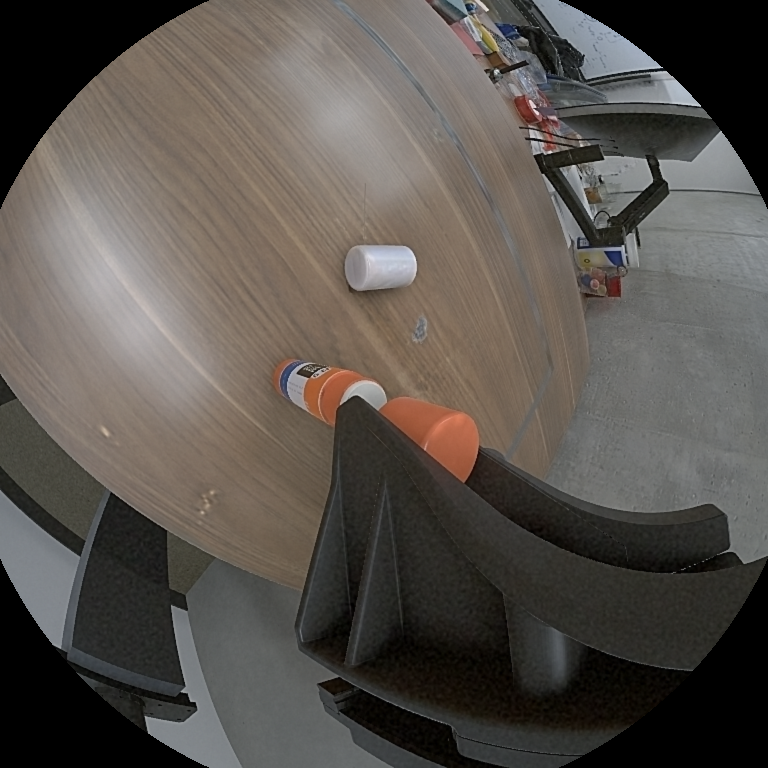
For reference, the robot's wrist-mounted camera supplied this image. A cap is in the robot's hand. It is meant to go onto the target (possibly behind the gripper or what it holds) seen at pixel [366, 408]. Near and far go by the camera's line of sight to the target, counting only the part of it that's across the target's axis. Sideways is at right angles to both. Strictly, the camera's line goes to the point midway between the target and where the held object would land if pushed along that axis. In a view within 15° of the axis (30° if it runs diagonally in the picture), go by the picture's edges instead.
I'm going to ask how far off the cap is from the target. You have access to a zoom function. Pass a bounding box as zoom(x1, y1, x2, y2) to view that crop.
zoom(290, 310, 500, 520)
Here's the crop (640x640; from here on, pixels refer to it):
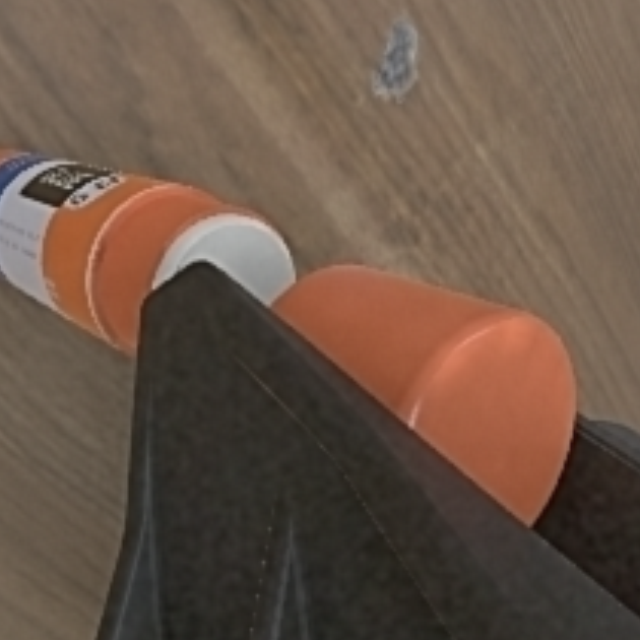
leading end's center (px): (331,384)
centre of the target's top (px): (233,299)
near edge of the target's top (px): (167,270)
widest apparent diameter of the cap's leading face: 243 px
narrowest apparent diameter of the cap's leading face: 176 px
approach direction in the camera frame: [-0.60, -0.14, 0.79]
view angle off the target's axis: 36°
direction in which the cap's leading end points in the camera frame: [-0.59, -0.15, 0.79]
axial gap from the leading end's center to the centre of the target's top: 26.1 mm
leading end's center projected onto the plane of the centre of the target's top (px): (208,329)

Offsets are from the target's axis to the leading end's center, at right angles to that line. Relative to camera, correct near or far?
Far

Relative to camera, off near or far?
Near

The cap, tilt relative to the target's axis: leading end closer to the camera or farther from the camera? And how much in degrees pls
0°
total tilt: 0°
